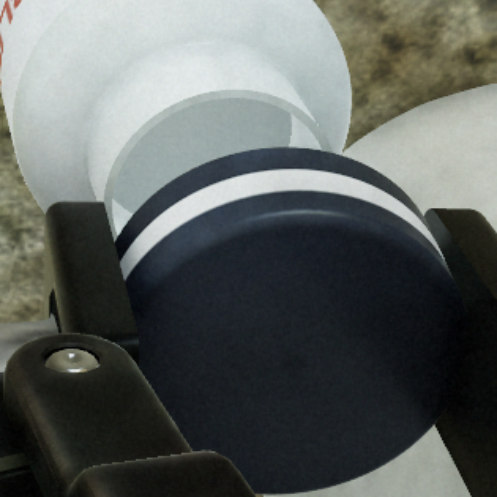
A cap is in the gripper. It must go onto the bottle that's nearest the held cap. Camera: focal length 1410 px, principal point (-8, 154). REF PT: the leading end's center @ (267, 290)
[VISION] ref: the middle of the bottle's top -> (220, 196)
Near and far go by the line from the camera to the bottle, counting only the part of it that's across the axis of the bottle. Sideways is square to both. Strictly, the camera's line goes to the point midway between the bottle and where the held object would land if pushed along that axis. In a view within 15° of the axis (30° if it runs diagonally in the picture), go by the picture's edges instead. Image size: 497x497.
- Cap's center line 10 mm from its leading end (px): (282, 341)
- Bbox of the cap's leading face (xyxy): [100, 144, 437, 419]
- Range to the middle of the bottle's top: 19.0 cm
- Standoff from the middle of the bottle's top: 22.9 mm
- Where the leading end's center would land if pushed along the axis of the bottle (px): (221, 196)

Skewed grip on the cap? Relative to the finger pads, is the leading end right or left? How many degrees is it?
0°

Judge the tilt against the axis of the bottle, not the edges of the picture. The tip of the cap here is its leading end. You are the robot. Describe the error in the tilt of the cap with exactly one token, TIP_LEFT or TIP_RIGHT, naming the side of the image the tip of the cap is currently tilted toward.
TIP_RIGHT

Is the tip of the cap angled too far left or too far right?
Too far right
